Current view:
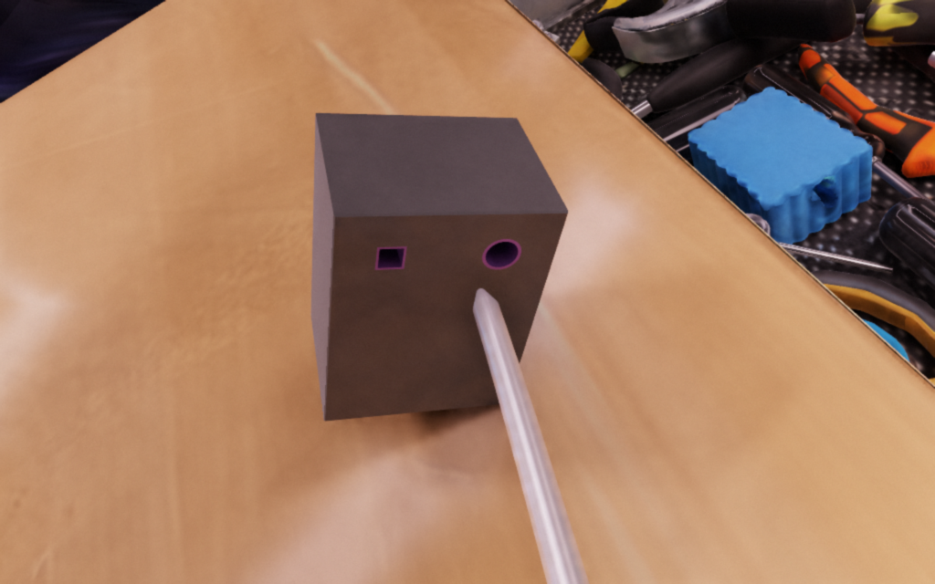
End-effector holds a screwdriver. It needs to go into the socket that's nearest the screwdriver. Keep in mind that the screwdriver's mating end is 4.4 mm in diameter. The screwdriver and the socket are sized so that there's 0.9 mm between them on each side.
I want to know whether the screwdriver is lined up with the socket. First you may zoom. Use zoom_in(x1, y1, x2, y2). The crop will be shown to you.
zoom_in(370, 210, 610, 450)
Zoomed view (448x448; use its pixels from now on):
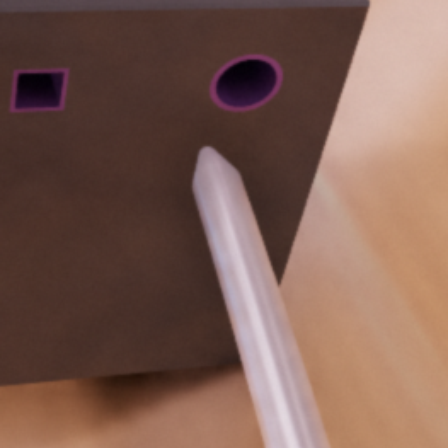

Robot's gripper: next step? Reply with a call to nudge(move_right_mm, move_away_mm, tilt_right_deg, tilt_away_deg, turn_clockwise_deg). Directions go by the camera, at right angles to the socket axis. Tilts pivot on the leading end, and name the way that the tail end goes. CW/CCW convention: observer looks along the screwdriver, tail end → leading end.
nudge(5.9, 4.2, 2, 8, 0)
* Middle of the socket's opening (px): [246, 83]
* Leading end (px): [207, 153]
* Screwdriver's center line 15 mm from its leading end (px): [240, 262]
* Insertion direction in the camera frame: [-0.24, -0.68, 0.69]
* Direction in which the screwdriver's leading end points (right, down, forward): [-0.17, -0.60, 0.78]
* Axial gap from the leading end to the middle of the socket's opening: 10.7 mm
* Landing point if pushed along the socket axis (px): [179, 77]
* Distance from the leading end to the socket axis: 7.2 mm
